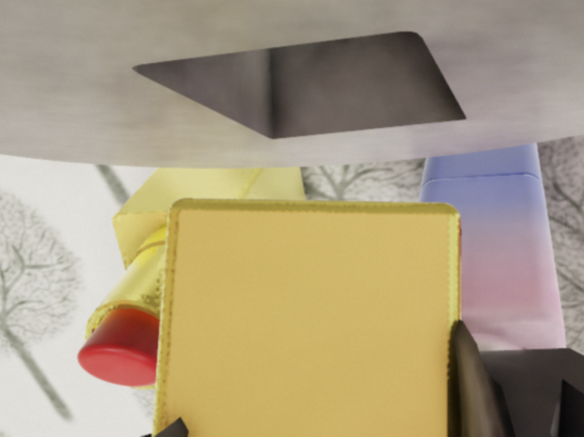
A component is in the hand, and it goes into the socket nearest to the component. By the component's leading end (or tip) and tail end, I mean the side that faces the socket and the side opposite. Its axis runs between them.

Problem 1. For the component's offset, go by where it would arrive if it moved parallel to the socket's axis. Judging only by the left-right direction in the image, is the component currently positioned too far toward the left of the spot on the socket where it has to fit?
Yes
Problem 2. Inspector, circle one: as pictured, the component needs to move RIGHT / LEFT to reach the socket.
Right
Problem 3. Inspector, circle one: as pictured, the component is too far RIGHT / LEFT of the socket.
Left
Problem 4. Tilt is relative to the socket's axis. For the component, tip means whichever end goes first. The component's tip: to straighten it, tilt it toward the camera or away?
Toward, by 3°.
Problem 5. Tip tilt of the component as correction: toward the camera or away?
As correction, the tip should be tilted 3° toward the camera.
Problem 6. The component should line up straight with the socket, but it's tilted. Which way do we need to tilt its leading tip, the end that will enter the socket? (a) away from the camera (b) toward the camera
b
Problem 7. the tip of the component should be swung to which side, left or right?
left
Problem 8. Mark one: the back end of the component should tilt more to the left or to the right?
right
